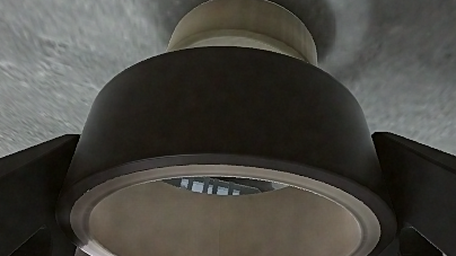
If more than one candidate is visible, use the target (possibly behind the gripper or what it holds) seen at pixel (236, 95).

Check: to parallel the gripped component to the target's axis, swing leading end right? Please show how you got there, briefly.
Leading end at [225, 144]
10 mm back along its center line: [223, 197]
If it were straight, that would be at [217, 195]
The difference has a component of 6.5 px right
At about 6.16 px/mm, that's 6.5 / 6.16 = 1.1 mm
Its back end leans asin(1.1 / 10) = 6° that way, so its leading end points left
So: Yes
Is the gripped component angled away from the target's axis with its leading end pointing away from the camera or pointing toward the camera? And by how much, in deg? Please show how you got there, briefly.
If it were straight, the gripped component would be seen about 55° from end-on
It's seen about 57° from end-on
Its back end leans 57 - 55 = 2° away from the camera, so its leading end points toward the camera
So: Toward, 2 deg
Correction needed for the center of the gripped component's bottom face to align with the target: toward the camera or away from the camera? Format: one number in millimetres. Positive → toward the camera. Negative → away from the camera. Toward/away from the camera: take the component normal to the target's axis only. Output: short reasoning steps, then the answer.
Leading end at [225, 144], target at [236, 95]
Gap along the axis ≈ 10.8 mm
Pushed straight on, it lands at [232, 101]
Its miss has a component of 6.1 px away from the camera
Scale that way ≈ 3.32 px/mm
Offset = 6.1 / 3.32 = 1.8 mm
So: 1.8
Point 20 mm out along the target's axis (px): [222, 186]
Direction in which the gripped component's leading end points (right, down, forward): [0.05, -0.71, 0.71]
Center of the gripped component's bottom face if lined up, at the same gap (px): [229, 139]
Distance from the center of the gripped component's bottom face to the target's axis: 1.9 mm
